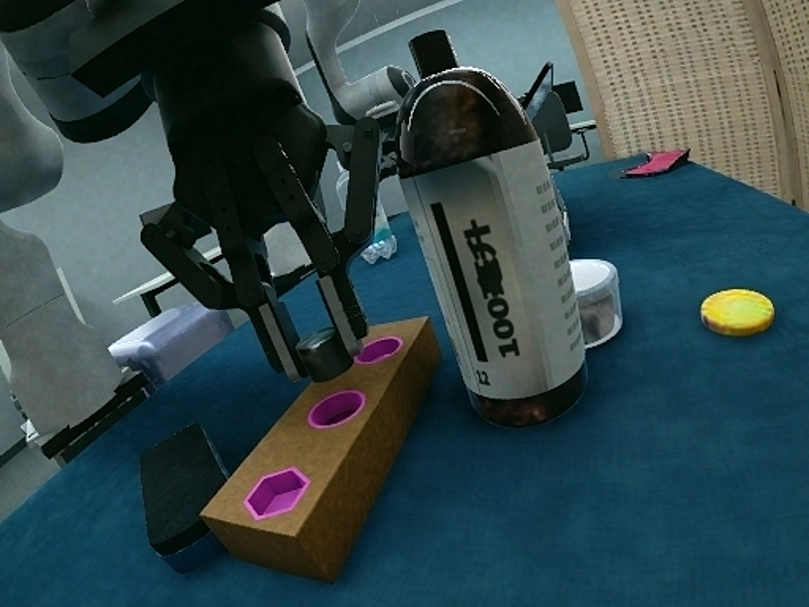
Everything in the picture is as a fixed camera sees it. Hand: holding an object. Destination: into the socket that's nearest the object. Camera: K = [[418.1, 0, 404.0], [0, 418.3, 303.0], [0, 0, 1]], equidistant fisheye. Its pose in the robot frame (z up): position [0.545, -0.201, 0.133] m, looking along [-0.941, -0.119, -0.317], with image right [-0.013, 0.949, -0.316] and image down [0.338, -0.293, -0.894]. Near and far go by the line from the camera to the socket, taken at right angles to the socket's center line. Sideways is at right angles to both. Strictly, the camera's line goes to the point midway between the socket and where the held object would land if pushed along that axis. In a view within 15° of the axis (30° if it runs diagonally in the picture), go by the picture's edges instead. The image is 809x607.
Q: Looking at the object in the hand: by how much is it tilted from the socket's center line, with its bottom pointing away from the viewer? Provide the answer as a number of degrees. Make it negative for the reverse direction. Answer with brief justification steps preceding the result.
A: If it were straight, the object would be seen about 67° from end-on
It's seen about 71° from end-on
Its upper end leans 71 - 67 = 4° away from the viewer, so its bottom points toward the viewer
Final answer: -4
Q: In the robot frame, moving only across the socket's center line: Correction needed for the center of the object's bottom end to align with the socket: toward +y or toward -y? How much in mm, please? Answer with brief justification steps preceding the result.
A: Move to the right ≈ -6.5 mm, along [-0.37, 0.93, 0.00]
Move away from the viewer ≈ 4.4 mm, along [-0.93, -0.37, 0.00]
y: -6.5 × 0.93 + 4.4 × -0.37 = -7.7 mm
Final answer: 7.7 mm -y
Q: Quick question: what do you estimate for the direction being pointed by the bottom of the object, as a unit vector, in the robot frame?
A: [0.06, 0.06, -1.00]
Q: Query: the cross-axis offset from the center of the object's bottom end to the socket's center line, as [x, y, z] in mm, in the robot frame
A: [-1.7, -7.7, 0.0]
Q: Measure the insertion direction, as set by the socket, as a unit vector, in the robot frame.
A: [0.00, 0.00, -1.00]
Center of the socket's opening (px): (336, 408)
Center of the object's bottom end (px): (332, 370)
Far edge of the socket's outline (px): (331, 397)
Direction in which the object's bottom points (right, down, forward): [0.38, 0.89, 0.26]
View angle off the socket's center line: 62 degrees
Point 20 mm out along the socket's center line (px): (320, 375)
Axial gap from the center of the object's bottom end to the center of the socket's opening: 21.7 mm
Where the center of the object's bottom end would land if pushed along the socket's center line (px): (349, 406)
